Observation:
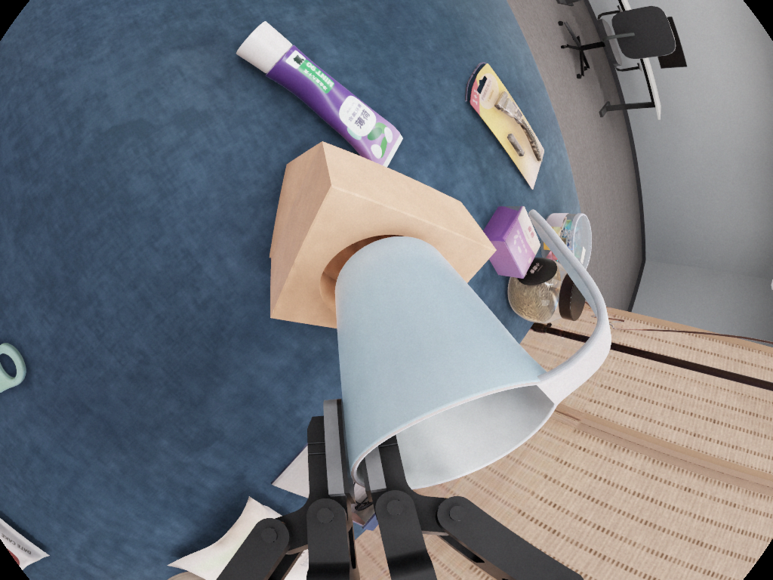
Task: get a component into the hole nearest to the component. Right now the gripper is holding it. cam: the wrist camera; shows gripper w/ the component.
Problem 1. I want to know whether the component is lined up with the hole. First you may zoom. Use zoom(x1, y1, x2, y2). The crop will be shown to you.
zoom(180, 90, 550, 460)
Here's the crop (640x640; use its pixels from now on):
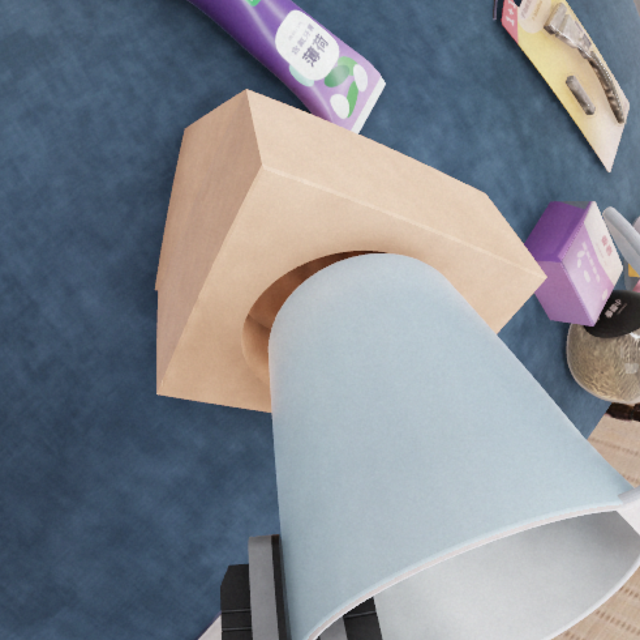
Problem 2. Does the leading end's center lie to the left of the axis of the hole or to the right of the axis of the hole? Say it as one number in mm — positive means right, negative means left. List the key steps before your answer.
Leading end at (366, 338), hole at (344, 333)
Gap along the axis ≈ 8.3 mm
Pushed straight in, it lands at (360, 321)
Its miss has a component of 19.1 px right
Scale that way ≈ 2.92 px/mm
Offset = 19.1 / 2.92 = 6.5 mm
Answer: 6.5
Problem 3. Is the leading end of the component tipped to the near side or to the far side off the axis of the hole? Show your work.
If it were straight, the component would be seen about 49° from end-on
It's seen about 40° from end-on
Its back end leans 49 - 40 = 9° to the near side, so its leading end points to the far side
Answer: Far side
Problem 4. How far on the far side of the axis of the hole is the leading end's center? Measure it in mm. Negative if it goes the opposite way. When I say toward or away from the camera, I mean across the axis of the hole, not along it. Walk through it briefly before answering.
Leading end at (366, 338), hole at (344, 333)
Gap along the axis ≈ 8.3 mm
Pushed straight in, it lands at (360, 321)
Its miss has a component of 6.6 px to the near side
Scale that way ≈ 1.97 px/mm
Offset = 6.6 / 1.97 = 3.4 mm
Answer: -3.4
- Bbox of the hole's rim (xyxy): [241, 250, 441, 397]
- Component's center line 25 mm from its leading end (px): (387, 388)
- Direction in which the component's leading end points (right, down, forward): [-0.23, -0.60, 0.76]
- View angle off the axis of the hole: 48°
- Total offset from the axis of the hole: 7.3 mm
